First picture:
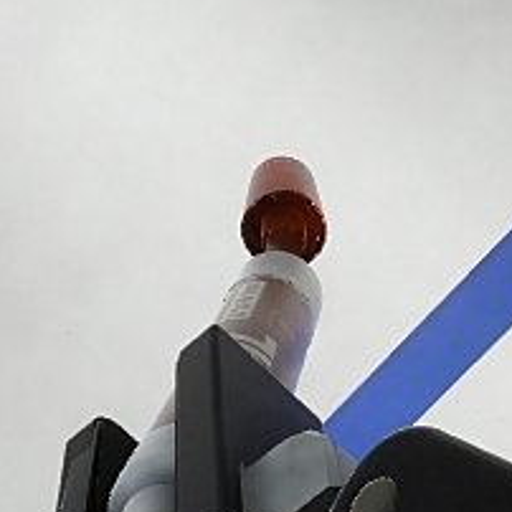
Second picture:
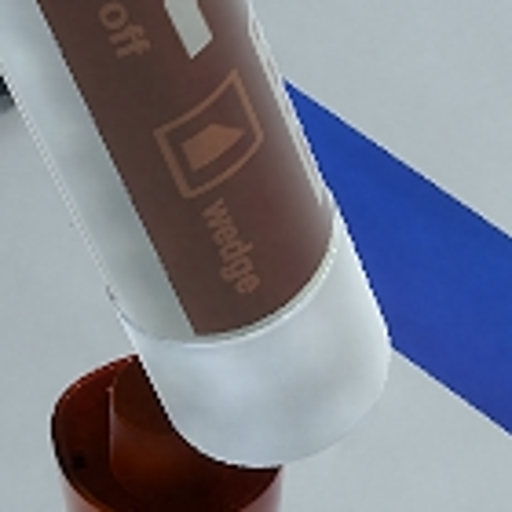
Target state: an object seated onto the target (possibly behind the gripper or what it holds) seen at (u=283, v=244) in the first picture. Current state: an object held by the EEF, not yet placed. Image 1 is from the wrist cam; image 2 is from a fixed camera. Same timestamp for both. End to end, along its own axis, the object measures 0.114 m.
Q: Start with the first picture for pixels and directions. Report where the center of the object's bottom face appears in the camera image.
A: (279, 293)

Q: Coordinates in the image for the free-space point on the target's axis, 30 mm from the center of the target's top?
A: (285, 326)

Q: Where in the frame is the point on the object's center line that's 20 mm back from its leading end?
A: (264, 326)

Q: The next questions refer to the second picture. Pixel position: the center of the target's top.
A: (169, 390)

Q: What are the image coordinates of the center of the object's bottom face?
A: (276, 369)

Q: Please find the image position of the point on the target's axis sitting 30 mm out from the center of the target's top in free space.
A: (160, 118)

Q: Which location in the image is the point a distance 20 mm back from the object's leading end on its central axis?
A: (206, 216)

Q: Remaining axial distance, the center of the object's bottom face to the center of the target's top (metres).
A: 0.0051 m

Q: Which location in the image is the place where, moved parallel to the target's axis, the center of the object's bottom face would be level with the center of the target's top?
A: (276, 412)

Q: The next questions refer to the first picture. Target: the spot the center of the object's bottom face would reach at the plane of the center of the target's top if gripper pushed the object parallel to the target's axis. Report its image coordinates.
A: (278, 280)

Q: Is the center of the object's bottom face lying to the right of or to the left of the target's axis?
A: Left

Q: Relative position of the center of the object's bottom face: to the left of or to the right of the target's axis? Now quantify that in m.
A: 0.0012 m left

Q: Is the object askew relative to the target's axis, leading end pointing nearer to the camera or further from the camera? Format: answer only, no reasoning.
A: Further

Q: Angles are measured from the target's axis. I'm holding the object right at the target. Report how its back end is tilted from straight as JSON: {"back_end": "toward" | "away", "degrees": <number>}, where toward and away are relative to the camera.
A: {"back_end": "toward", "degrees": 14}

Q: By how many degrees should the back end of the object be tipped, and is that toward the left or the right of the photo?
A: 8°, toward the right.

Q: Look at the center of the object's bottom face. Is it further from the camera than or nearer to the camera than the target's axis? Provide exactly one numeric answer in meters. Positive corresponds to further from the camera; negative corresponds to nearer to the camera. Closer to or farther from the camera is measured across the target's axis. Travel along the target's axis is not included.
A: 0.0084

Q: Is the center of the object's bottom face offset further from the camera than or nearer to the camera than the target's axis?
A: Further

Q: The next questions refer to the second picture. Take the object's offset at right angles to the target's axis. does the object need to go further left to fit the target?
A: yes

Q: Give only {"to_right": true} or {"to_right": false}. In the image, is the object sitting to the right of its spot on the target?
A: {"to_right": true}
